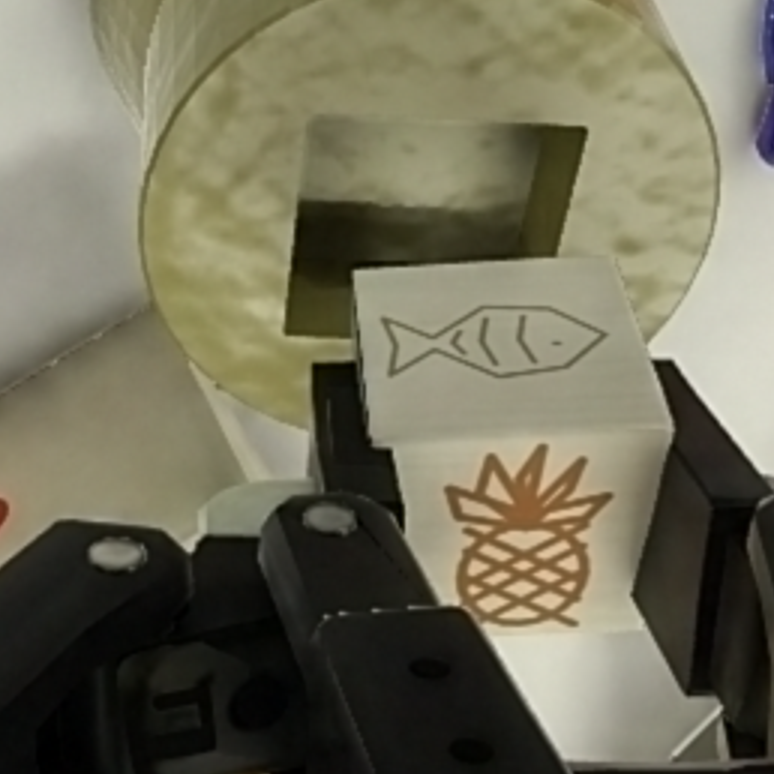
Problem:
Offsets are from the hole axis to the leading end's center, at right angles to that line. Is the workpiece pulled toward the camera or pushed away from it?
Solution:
pushed
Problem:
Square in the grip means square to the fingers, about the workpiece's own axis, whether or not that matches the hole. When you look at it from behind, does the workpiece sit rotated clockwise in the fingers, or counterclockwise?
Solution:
counterclockwise
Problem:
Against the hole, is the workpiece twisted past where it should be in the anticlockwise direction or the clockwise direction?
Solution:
anticlockwise
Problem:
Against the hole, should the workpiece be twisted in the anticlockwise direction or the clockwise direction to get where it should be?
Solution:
clockwise
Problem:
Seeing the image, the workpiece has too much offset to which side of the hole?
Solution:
The right
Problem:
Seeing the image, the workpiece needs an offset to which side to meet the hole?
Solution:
The left
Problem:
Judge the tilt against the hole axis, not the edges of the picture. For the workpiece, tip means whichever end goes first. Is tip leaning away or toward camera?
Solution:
away
